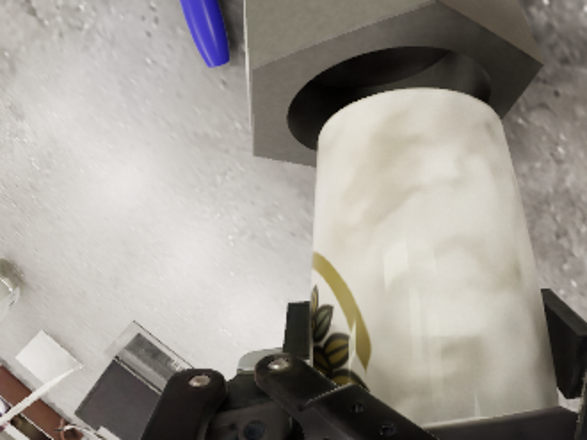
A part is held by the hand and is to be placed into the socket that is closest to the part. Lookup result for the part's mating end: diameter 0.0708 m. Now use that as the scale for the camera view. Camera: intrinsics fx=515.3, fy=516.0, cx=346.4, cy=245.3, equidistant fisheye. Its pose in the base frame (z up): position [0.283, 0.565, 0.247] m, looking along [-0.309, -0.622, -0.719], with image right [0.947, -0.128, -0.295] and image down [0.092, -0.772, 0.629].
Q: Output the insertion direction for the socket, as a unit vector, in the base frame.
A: [-0.31, 0.58, -0.75]
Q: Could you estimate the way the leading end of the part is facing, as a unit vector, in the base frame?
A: [-0.21, 0.59, -0.78]
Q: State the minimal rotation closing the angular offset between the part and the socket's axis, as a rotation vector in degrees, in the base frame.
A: [0, 5, 3]
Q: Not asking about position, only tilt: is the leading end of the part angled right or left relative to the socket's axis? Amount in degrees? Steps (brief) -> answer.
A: Leading end at [409, 132]
50 mm back along its center line: [422, 269]
If it were straight, that would be at [438, 267]
The difference has a component of 15.5 px left
At about 3.04 px/mm, that's 15.5 / 3.04 = 5.1 mm
Its tail end leans asin(5.1 / 50) = 6° that way, so its leading end points right
=> right, 6°
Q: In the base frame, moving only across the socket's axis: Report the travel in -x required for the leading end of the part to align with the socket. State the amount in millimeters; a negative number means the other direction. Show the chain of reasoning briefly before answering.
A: Move right ≈ -5.0 mm, along [0.95, 0.12, -0.30]
Move away from the camera ≈ 0.3 mm, along [-0.08, -0.81, -0.58]
x: -5.0 × 0.95 + 0.3 × -0.08 = -4.8 mm
=> 4.8
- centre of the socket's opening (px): [390, 110]
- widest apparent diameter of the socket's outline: 207 px
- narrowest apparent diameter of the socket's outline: 105 px
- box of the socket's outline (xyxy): [287, 46, 490, 157]
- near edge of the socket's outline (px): [375, 50]
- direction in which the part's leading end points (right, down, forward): [-0.05, -0.96, 0.26]
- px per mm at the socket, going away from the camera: 1.4
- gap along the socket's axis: 10.8 mm
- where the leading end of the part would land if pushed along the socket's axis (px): [403, 107]
